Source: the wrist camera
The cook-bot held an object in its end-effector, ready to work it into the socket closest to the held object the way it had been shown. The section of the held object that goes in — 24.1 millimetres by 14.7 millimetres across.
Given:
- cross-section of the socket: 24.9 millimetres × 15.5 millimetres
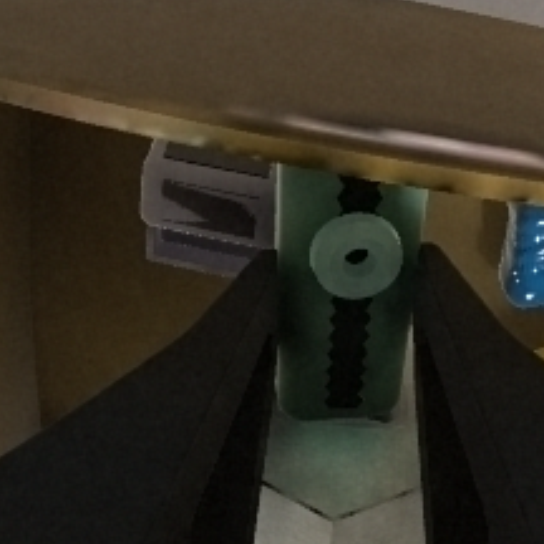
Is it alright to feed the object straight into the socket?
Not yet. Twist the object 11 degrees clockwise, as seen from its rear end. Move the object 2.8 mm away from the viewer. Then slide it straight in.

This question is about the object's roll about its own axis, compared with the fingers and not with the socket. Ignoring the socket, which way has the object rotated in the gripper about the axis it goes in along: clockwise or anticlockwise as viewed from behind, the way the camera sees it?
anticlockwise

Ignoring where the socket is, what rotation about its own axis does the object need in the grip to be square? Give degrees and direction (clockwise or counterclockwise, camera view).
11° clockwise

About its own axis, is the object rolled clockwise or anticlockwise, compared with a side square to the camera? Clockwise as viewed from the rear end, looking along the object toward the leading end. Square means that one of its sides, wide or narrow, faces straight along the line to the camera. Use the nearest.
Anticlockwise
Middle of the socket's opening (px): [338, 396]
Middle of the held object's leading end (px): [335, 404]
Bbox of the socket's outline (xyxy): [276, 370, 399, 423]
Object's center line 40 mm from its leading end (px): [348, 233]
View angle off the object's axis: 48 degrees

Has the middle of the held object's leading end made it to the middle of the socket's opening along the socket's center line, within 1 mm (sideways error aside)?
Yes
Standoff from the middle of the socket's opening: 0.3 mm
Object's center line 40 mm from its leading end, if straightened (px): [353, 235]
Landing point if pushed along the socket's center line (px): [335, 405]
